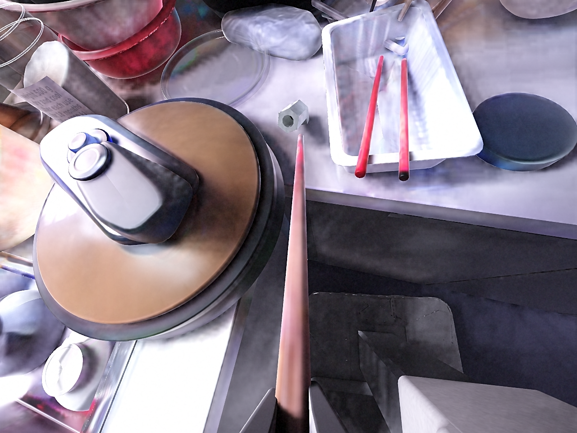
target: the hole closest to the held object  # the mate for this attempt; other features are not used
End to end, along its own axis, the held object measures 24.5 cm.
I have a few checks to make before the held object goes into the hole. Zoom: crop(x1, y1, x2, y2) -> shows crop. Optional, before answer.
crop(250, 80, 350, 180)
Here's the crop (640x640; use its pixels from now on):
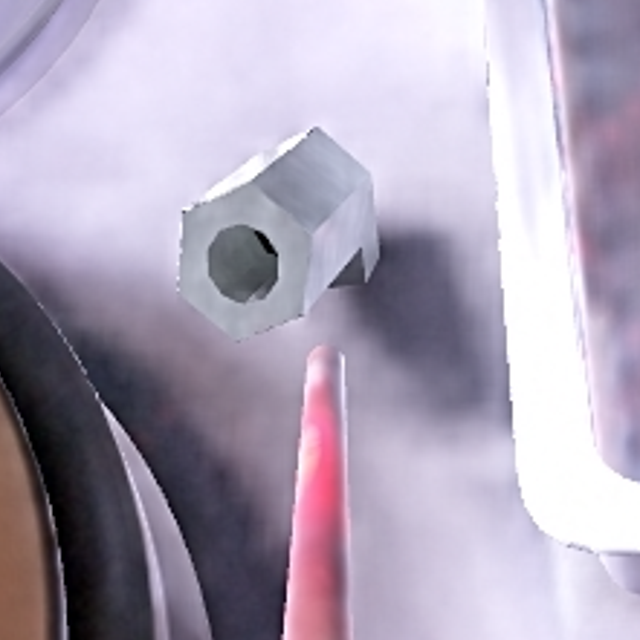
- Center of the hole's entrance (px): (242, 264)
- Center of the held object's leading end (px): (326, 361)
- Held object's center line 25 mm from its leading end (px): (324, 414)
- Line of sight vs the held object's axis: 18°
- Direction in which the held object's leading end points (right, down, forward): [0.05, -0.62, 0.78]
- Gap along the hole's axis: 2.8 mm
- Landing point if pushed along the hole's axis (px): (329, 356)
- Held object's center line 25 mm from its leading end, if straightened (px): (290, 410)

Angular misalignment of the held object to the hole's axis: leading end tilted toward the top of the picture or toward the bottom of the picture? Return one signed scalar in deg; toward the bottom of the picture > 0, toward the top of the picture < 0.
-1

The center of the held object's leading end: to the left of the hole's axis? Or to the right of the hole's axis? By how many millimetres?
Right, 15.6 mm

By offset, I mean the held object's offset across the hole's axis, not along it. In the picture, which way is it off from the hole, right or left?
right

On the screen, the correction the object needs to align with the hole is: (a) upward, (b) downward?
(a) upward

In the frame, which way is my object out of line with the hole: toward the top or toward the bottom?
bottom

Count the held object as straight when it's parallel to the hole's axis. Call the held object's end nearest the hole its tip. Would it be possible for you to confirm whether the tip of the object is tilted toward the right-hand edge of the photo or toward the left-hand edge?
It is tilted toward the left-hand edge.

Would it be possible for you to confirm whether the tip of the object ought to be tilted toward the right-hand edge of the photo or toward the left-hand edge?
It ought to be tilted toward the right-hand edge.
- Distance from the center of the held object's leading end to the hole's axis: 20.9 mm
